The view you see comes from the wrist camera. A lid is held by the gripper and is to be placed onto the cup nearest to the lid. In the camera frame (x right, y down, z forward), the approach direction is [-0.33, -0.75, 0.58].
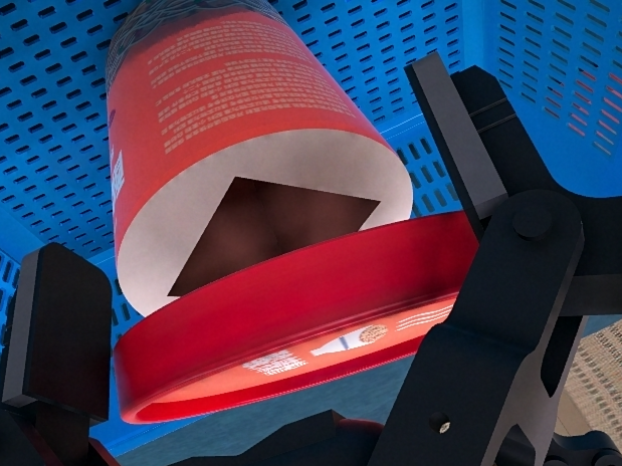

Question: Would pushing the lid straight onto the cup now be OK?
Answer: No. Swing the lid's back end 6 deg right and 18 deg towards the camera, pivoting on its leading end. Shift the lid 10.2 mm left and 30.5 mm away from the camera. Then slide it straight on.
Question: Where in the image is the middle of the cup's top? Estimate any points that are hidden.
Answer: (274, 248)
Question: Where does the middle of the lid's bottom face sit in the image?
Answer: (331, 301)
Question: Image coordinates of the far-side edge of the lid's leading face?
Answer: (343, 329)
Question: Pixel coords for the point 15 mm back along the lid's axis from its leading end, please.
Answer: (348, 354)
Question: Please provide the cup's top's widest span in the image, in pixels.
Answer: 309 px
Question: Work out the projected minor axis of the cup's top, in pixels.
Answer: 185 px
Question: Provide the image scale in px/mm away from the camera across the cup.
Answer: 1.6
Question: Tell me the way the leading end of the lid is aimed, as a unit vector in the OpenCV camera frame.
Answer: [-0.28, -0.91, 0.30]
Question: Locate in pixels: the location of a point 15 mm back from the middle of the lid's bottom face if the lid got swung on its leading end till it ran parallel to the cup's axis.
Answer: (352, 347)
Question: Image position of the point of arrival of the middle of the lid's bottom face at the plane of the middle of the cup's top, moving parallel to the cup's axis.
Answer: (280, 185)
